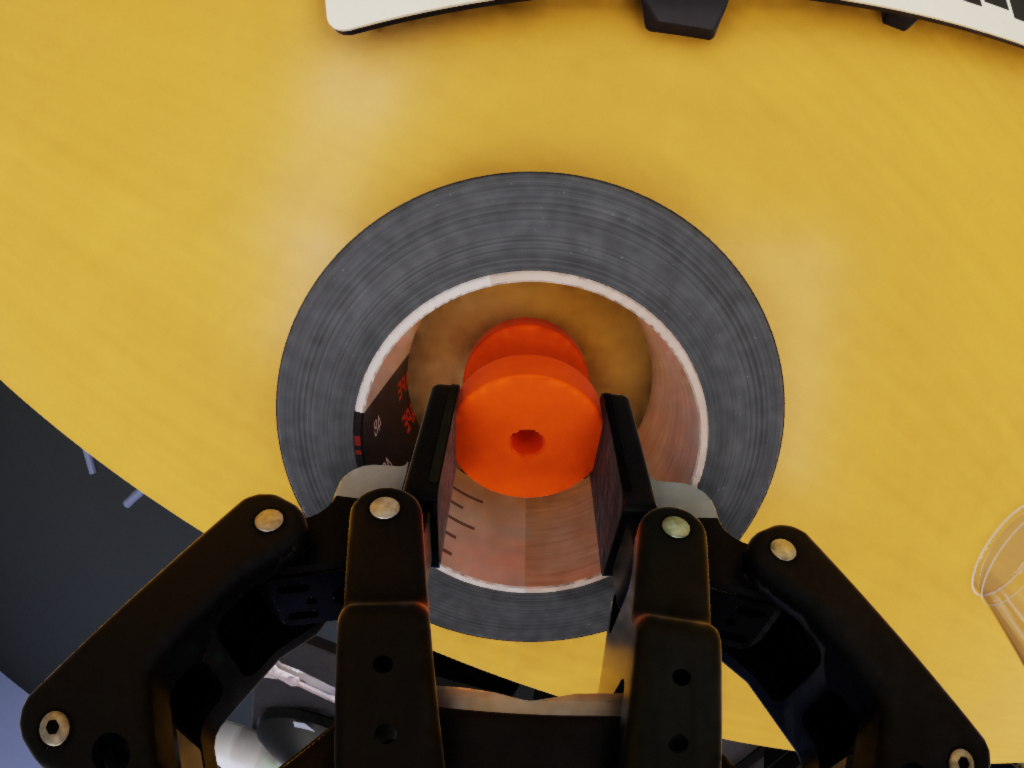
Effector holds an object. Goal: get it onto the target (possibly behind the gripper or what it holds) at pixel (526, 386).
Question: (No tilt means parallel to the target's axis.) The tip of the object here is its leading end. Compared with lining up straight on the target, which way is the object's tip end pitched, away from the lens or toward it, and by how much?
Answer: Toward the lens, 14°
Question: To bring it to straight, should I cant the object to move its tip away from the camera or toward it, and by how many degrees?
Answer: Tip away from the camera, 14°
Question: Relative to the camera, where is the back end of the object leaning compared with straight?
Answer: Away from the camera
